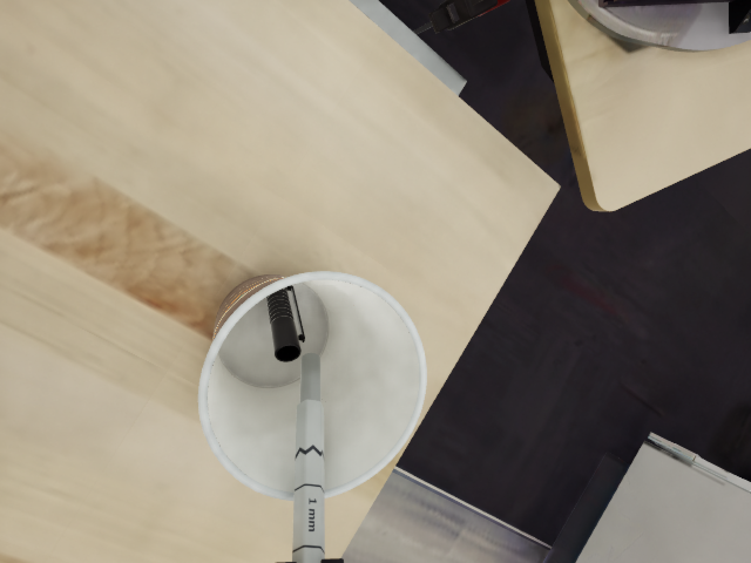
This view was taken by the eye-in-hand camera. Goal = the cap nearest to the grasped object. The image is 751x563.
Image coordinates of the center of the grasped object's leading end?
(310, 359)

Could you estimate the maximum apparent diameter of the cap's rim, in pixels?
23

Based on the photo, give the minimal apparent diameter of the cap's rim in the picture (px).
15

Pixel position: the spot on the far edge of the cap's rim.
(289, 360)

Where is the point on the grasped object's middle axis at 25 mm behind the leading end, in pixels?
(310, 404)

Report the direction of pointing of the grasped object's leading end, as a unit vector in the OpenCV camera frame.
[-0.08, -0.65, 0.76]

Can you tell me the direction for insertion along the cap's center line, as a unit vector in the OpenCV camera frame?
[-0.26, -0.64, 0.72]

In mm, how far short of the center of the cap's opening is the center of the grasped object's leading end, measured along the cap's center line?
6 mm

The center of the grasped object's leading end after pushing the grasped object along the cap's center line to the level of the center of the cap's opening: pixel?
(308, 349)

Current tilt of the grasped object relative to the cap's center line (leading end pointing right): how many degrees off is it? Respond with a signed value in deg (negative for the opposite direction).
10

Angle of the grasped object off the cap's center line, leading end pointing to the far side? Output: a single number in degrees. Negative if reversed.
1

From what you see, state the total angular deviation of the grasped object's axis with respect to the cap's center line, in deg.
10
